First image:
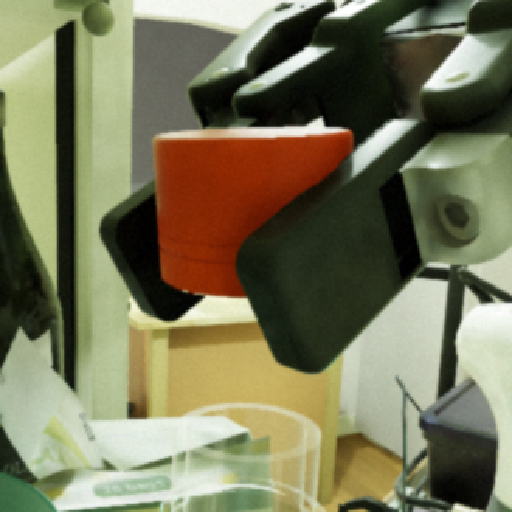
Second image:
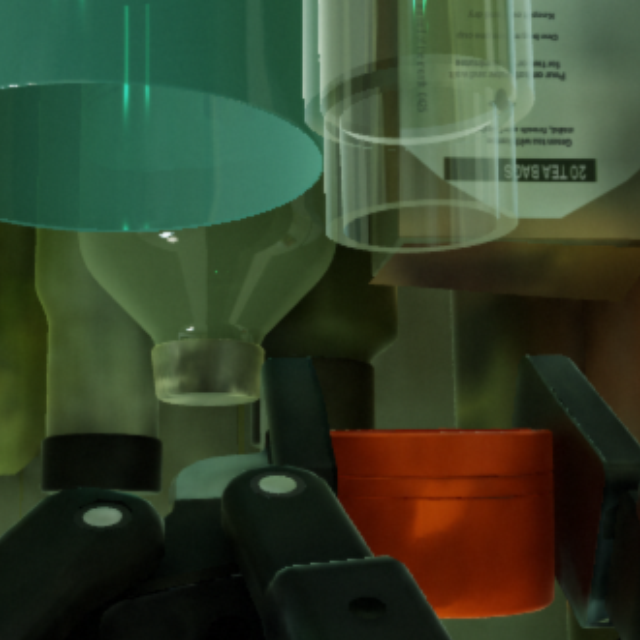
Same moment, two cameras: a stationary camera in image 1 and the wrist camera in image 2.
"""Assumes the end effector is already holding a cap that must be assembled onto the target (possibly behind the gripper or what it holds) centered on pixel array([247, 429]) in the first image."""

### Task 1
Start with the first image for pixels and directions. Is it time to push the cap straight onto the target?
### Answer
No. Tilt the cap's tail end 5° to the right and 5° further from the camera, pivoting on its leading end. Then slide it straight on.
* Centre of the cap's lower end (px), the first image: (257, 271)
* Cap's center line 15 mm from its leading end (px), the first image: (254, 180)
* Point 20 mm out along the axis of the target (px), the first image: (252, 319)
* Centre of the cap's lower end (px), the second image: (428, 430)
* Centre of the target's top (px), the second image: (420, 228)
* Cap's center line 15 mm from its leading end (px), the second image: (430, 543)
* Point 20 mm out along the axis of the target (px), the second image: (424, 371)
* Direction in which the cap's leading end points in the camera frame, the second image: [-0.01, -1.00, 0.04]
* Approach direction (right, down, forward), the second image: [0.00, -0.99, 0.16]
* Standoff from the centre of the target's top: 28.2 mm
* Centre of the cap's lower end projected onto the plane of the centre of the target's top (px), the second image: (422, 227)
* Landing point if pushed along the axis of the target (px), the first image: (249, 429)
